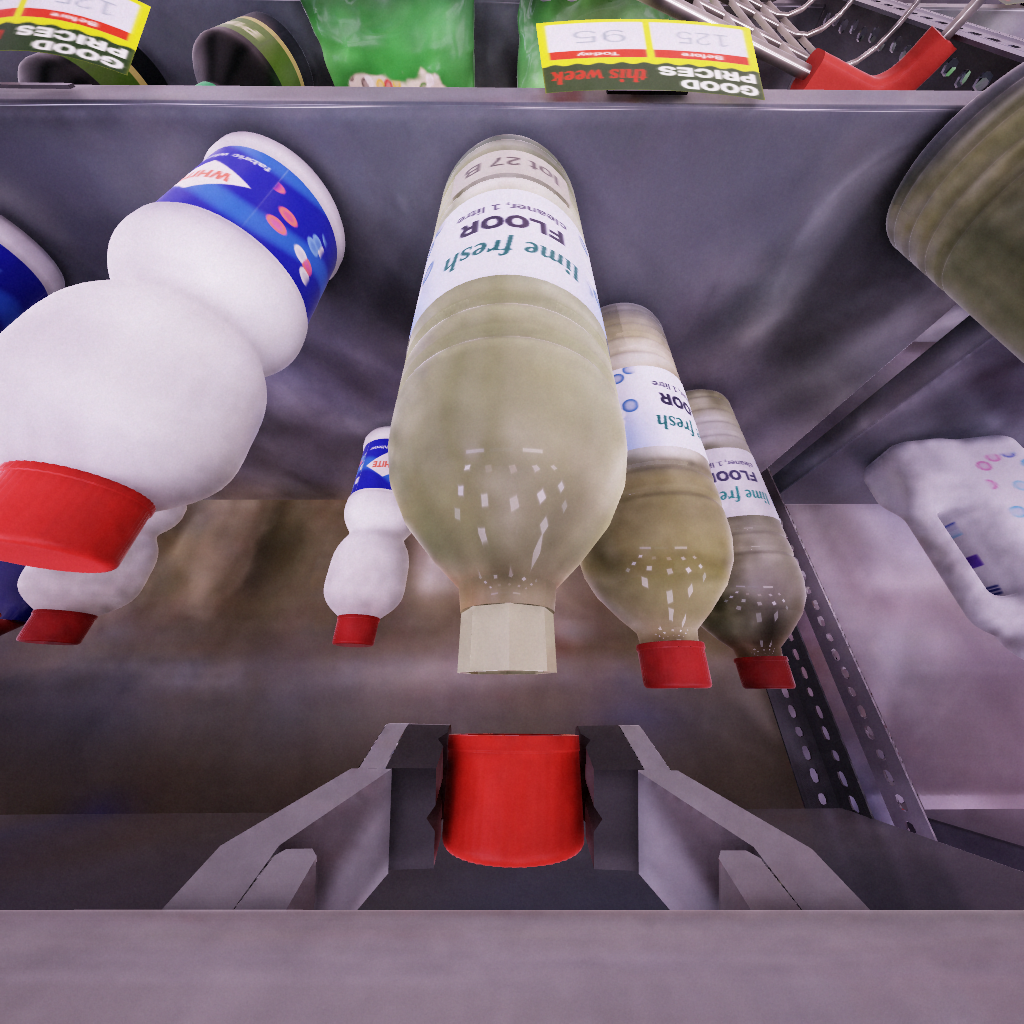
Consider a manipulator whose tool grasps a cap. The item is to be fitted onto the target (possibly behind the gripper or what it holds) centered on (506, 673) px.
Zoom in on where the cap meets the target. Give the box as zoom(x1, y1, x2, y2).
zoom(350, 620, 610, 880)
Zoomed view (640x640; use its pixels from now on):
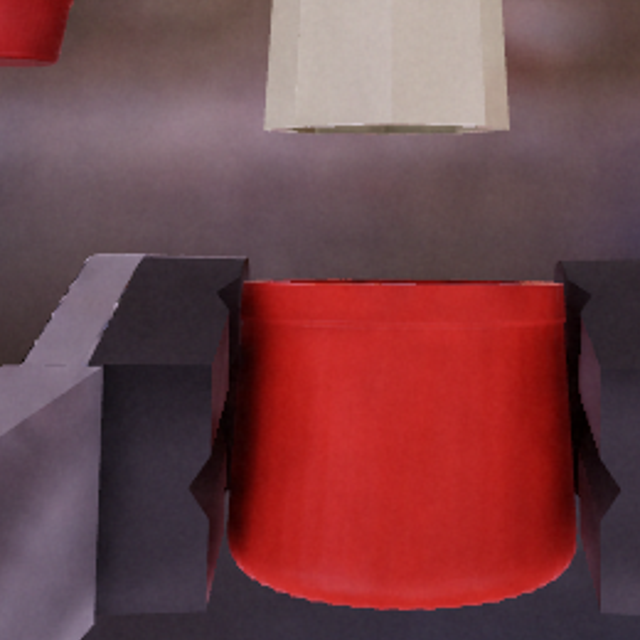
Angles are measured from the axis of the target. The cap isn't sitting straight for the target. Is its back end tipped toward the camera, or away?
Toward
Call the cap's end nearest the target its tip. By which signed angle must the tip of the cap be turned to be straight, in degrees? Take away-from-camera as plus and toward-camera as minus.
-5°
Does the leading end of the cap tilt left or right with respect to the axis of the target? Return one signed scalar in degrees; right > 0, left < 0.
0
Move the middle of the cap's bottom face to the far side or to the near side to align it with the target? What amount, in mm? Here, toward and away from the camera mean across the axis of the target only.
Hard to tell from this view: probably between 18 mm to the near side and 4 mm to the far side. I'd look again from closer, or from another side.
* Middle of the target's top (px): [386, 130]
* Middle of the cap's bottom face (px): [402, 281]
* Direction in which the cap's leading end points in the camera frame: [0.01, -0.84, 0.55]
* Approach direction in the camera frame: [0.00, -0.88, 0.48]
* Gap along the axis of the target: 13 mm
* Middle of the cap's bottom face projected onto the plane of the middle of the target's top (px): [402, 130]
